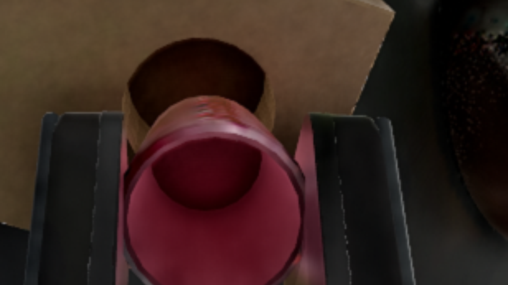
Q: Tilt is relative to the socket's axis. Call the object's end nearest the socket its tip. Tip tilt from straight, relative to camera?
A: 6° away from the camera.
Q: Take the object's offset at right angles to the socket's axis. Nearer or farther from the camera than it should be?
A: farther
